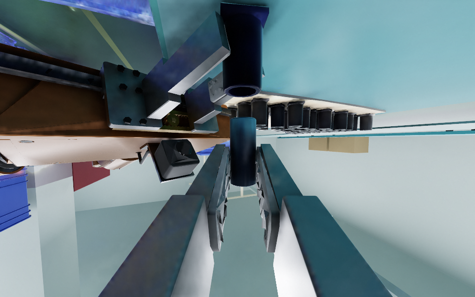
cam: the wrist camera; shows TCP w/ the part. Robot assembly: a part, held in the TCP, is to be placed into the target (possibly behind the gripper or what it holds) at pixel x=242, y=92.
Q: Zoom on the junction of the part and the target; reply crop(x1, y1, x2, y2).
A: crop(170, 60, 320, 210)
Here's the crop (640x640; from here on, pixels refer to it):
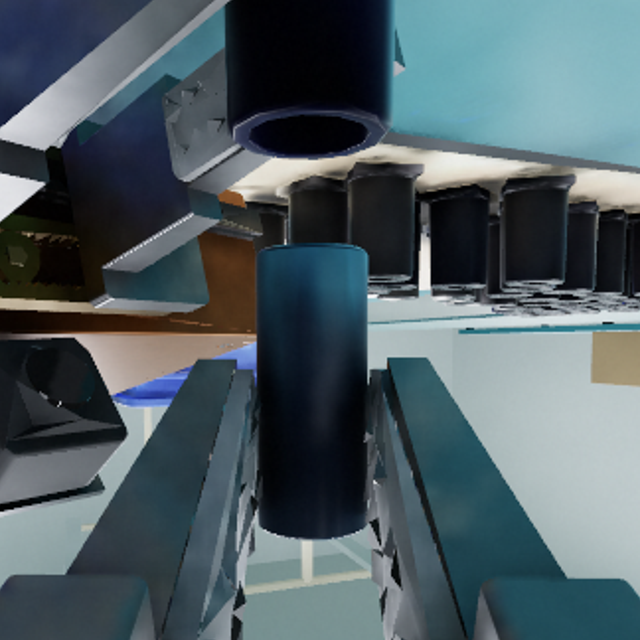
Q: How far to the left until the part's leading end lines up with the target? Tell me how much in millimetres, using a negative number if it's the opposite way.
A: 0.3
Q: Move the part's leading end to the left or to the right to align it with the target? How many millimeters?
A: Left, 0.3 mm
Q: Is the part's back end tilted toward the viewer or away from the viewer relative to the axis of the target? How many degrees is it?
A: Toward, 1°
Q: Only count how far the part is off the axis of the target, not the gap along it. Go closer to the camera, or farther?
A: Farther.
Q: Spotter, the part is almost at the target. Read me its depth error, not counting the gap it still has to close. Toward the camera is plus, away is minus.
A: +3.5 mm
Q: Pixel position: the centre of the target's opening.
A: (308, 137)
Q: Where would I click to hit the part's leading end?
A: (311, 251)
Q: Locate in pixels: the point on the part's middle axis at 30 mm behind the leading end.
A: (312, 516)
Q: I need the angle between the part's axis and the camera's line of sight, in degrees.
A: 81°
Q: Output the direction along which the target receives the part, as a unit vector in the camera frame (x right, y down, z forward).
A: [0.00, -1.00, -0.06]
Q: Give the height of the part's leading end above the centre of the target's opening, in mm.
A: 13.7 mm
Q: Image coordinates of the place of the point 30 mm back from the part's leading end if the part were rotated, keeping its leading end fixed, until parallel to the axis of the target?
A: (311, 515)
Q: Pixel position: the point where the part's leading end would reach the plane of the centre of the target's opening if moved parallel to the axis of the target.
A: (311, 126)
